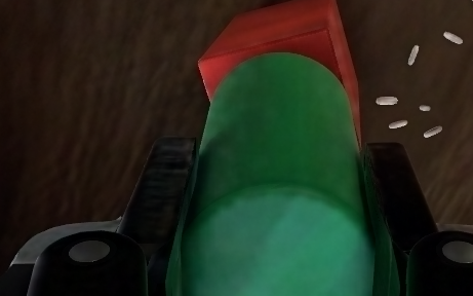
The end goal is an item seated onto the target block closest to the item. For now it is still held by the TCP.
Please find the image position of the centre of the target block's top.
(280,107)
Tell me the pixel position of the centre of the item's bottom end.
(281,116)
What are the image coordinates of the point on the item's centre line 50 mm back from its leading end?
(279,244)
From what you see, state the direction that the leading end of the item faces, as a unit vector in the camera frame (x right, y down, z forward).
[-0.12, -0.36, 0.93]
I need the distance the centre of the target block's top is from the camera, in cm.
17.6 cm
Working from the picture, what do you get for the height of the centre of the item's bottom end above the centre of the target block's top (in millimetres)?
5.8 mm
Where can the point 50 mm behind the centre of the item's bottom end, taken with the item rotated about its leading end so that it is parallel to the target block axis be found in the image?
(254,210)
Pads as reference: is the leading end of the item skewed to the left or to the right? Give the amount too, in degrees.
0°
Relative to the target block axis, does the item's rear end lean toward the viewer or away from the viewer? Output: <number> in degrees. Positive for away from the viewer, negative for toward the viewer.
5
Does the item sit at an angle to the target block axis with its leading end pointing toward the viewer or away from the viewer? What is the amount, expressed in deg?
toward, 5°
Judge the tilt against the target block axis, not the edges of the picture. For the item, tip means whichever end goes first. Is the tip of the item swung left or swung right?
It's swung left.
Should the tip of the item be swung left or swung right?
It should be swung right.
